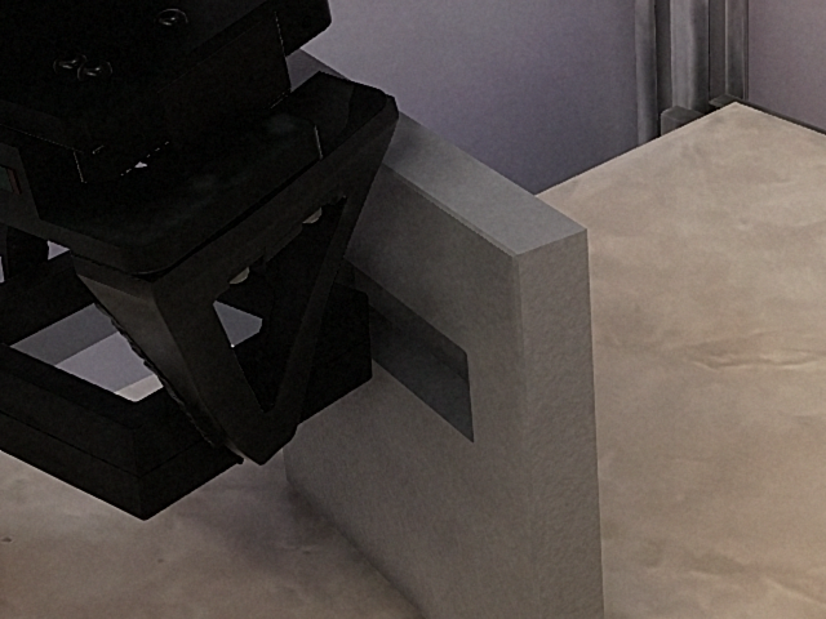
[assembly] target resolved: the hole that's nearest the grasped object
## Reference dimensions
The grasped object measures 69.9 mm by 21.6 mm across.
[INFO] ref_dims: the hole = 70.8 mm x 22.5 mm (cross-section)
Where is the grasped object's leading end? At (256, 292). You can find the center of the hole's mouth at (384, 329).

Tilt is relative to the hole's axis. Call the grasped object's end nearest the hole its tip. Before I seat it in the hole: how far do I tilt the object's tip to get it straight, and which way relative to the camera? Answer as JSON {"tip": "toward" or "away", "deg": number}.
{"tip": "toward", "deg": 19}
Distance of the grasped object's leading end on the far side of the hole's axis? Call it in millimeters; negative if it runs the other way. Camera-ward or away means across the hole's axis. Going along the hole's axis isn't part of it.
28
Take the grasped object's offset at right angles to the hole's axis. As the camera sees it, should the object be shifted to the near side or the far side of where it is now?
the near side
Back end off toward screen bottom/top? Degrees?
Toward screen bottom, 8°
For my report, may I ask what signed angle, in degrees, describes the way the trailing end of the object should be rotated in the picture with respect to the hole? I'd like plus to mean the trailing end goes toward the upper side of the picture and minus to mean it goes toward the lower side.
+8°
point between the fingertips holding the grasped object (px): (138, 389)
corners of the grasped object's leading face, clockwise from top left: (145, 210), (370, 292), (374, 378), (154, 291)
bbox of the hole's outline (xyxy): [303, 225, 474, 444]
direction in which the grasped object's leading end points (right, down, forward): [0.64, -0.39, 0.67]
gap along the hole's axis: 15 mm
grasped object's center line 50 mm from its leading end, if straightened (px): (52, 364)
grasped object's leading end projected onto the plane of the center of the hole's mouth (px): (313, 271)
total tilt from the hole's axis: 20°
